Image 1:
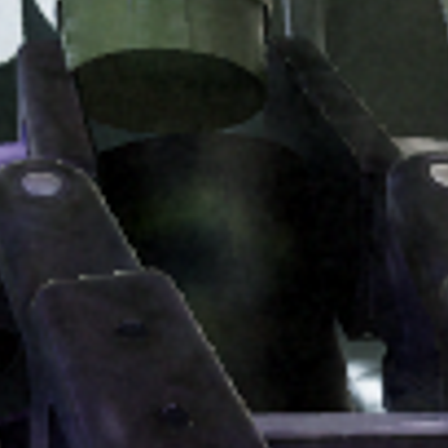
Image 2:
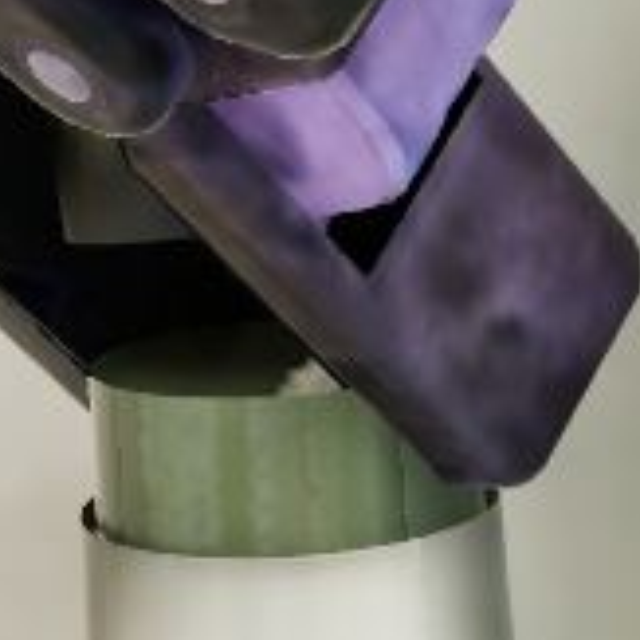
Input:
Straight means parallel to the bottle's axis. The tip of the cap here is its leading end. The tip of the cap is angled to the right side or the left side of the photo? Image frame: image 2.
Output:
It is angled to the right side.
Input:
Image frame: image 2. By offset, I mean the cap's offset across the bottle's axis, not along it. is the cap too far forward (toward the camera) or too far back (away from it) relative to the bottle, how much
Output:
too far back, 5 mm
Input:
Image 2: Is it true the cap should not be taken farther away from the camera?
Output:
Yes
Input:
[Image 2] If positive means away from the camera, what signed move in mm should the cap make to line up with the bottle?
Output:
-5 mm
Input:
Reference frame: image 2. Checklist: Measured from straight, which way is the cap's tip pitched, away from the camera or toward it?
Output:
The tip is pitched 4° toward the camera.
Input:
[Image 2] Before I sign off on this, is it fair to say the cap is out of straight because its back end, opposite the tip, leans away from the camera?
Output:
Yes
